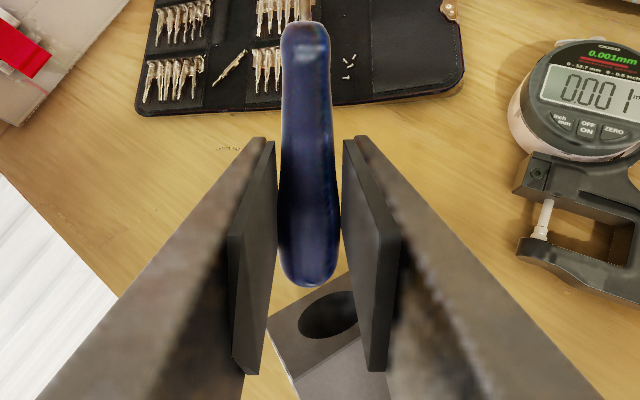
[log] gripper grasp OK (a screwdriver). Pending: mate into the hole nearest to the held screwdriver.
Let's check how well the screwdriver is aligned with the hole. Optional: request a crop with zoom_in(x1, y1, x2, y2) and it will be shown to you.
zoom_in(70, 0, 450, 380)
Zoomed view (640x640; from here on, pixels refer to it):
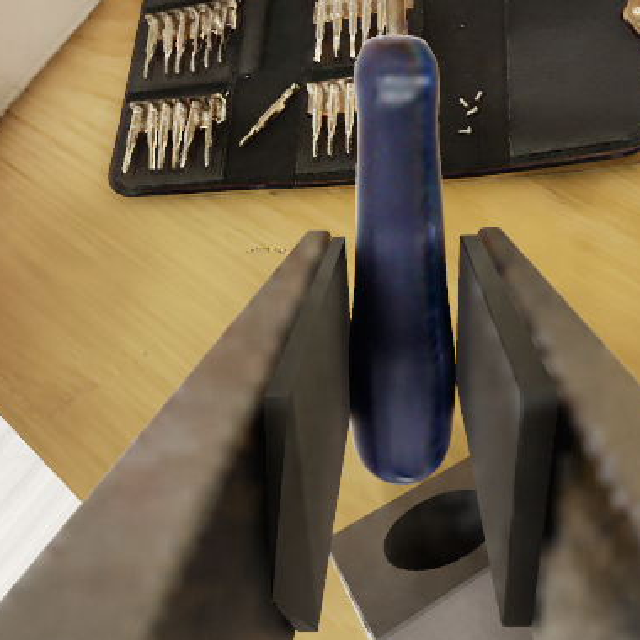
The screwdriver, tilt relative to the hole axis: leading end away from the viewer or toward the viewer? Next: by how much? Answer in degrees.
away, 6°
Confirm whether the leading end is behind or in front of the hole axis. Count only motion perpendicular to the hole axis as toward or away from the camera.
behind
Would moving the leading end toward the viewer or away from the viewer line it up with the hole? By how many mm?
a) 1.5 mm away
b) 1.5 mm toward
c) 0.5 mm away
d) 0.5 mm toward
b
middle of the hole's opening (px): [440, 526]
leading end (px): [403, 473]
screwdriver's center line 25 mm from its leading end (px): [398, 341]
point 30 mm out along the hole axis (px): [381, 381]
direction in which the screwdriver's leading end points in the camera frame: [0.02, 0.96, 0.27]
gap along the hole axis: 12.0 mm
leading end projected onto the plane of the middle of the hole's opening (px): [426, 528]
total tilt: 19°
